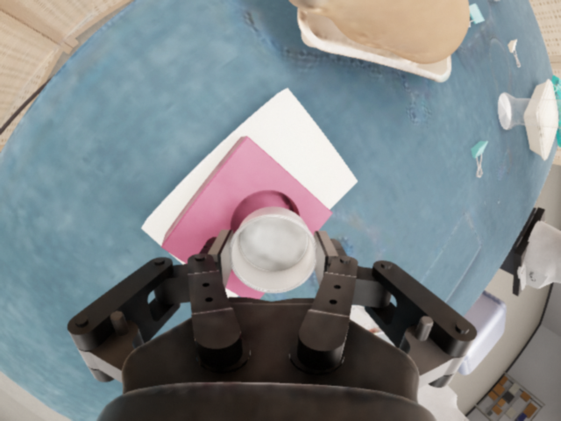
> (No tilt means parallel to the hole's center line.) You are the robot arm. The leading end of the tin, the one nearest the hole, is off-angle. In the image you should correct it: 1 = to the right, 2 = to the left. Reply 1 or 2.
2
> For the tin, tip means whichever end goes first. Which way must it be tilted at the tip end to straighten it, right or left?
left
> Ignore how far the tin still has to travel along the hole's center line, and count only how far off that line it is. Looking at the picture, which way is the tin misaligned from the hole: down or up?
Down
